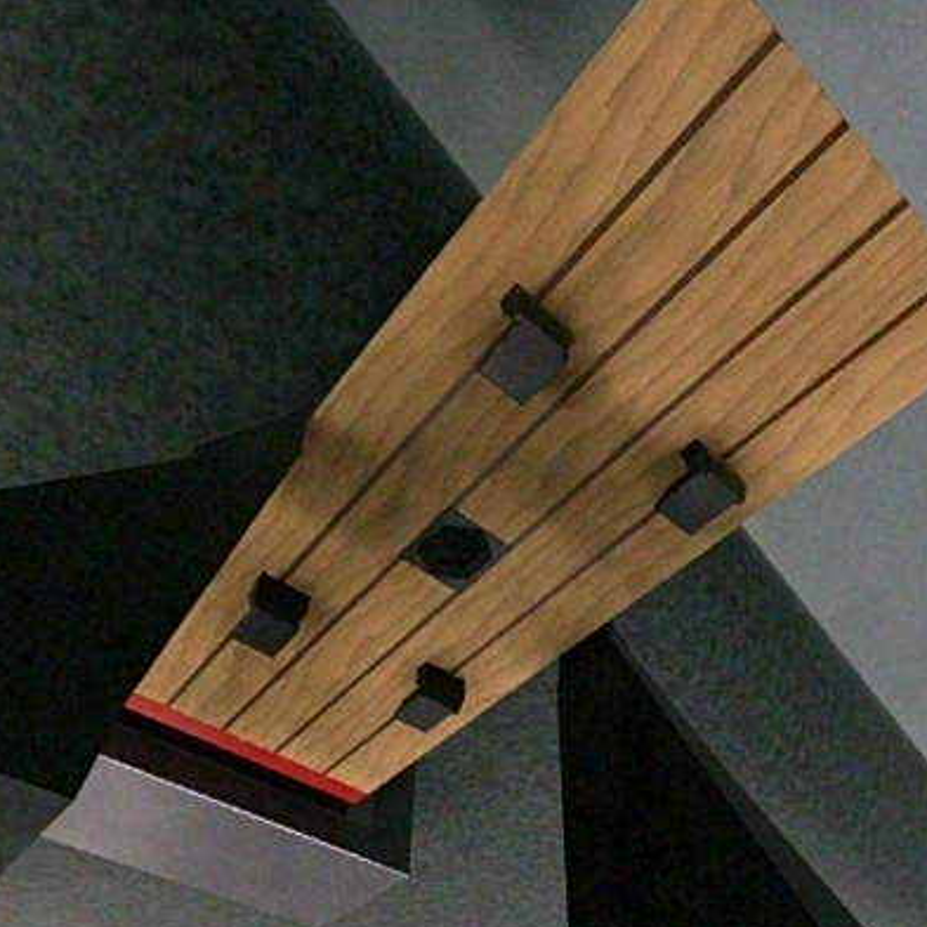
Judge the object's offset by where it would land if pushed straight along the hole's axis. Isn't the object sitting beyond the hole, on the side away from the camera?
No

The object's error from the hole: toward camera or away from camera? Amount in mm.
Toward camera, 2.4 mm.

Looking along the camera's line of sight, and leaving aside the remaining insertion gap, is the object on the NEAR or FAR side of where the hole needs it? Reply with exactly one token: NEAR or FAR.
NEAR
